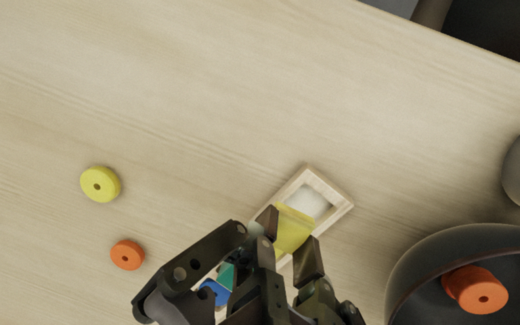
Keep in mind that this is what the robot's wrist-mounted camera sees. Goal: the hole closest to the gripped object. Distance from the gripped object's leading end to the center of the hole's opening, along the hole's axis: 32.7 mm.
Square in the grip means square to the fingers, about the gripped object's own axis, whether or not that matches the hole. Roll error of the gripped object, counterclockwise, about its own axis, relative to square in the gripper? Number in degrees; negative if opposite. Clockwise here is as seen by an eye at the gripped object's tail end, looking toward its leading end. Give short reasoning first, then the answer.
Across its leading end, its midline runs from (266, 215) to (303, 233)
Square in the fingers, that would run from (269, 212) to (301, 236)
So it's rolled about 13° counterclockwise
=> 13
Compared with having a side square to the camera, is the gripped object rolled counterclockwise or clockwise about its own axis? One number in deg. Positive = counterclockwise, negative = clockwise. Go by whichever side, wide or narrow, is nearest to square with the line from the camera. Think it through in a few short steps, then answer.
Across its leading end, its midline runs from (266, 215) to (303, 233)
Square to the camera, that would run from (264, 224) to (306, 224)
So it's rolled about 29° clockwise
=> -29
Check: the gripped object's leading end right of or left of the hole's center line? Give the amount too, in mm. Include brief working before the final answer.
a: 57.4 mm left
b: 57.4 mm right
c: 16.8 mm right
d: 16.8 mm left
Leading end at (285, 224), hole at (306, 210)
Gap along the axis ≈ 32.7 mm
Pushed straight in, it lands at (287, 202)
Its miss has a component of 19.2 px left
Scale that way ≈ 1.14 px/mm
Offset = 19.2 / 1.14 = 16.8 mm
=> d
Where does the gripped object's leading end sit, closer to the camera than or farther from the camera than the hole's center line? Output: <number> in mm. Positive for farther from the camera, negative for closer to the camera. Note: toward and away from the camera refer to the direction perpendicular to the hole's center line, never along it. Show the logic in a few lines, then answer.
Leading end at (285, 224), hole at (306, 210)
Gap along the axis ≈ 32.7 mm
Pushed straight in, it lands at (287, 202)
Its miss has a component of 7.5 px closer to the camera
Scale that way ≈ 0.97 px/mm
Offset = 7.5 / 0.97 = 7.7 mm
=> -7.7
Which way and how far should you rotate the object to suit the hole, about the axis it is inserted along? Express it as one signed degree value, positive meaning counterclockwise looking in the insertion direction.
-12°
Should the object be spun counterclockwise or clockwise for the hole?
Clockwise
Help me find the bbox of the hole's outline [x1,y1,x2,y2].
[274, 182, 338, 235]
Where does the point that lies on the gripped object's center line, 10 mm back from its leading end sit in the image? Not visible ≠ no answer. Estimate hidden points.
(285, 232)
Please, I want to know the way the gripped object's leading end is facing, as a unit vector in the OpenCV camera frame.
[0.08, -0.38, 0.92]
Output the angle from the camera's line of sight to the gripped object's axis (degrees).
36°
